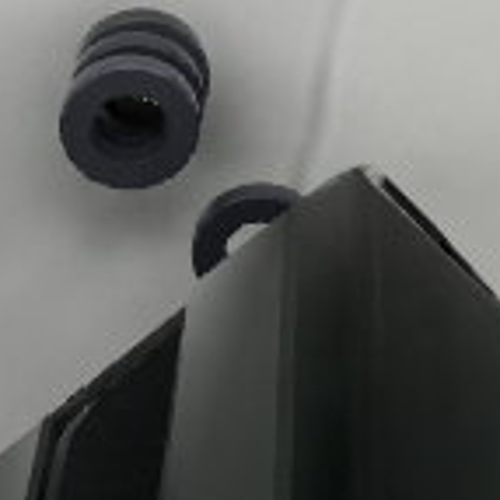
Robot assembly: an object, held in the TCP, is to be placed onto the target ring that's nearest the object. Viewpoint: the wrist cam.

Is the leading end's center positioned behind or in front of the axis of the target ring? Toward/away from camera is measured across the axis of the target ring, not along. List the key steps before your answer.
Leading end at (261,241), target ring at (130,130)
Gap along the axis ≈ 2.1 mm
Pushed straight on, it lands at (259,226)
Its miss has a component of 108.7 px away from the viewer
Scale that way ≈ 12.87 px/mm
Offset = 108.7 / 12.87 = 8.4 mm
So: Behind
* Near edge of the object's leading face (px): (257,180)
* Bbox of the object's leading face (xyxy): [192, 180, 331, 301]
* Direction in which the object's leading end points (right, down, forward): [0.00, -0.43, 0.90]
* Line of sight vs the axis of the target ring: 27 deg
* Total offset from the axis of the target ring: 11.7 mm
